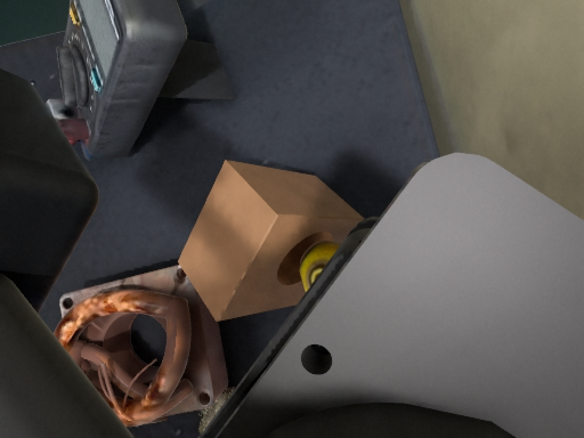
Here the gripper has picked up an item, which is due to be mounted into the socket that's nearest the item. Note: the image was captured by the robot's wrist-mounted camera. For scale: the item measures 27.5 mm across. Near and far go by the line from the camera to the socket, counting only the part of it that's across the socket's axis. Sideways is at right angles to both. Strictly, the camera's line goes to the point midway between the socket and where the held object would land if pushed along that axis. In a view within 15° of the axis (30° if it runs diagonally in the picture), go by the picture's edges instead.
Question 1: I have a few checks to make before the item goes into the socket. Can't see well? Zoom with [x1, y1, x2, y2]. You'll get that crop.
[220, 180, 340, 300]
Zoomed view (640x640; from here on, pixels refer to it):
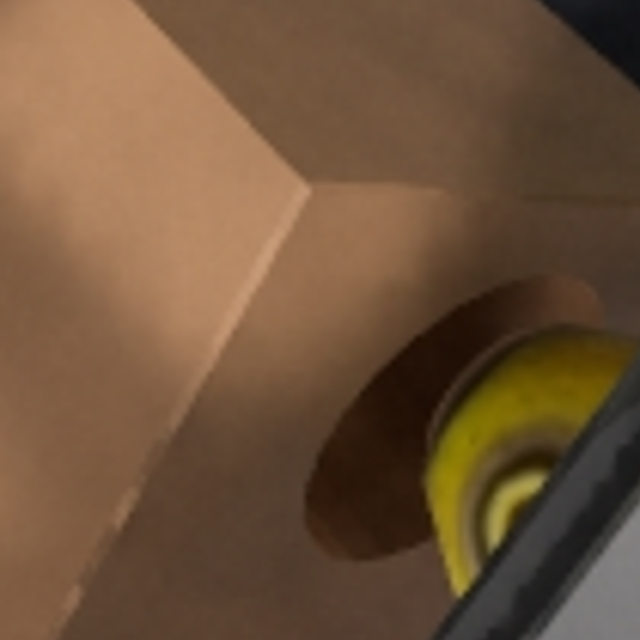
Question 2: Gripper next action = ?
Swing the item's back end 3.7° left and 7.0° to the near side, pivoting on its leading end. Shift the item 3.3 mm left and 7.2 mm to the far side. Then slide it straight in.
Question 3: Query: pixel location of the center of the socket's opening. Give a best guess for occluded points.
x=458, y=422
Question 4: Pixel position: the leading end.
x=483, y=388
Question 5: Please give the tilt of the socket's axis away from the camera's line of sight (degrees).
63.0°
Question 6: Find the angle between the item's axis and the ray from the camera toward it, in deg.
69.8°
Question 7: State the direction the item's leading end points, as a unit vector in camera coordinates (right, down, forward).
[-0.67, -0.60, 0.43]
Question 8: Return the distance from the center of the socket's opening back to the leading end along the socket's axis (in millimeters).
3.0 mm
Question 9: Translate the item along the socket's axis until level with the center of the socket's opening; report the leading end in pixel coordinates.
x=460, y=364
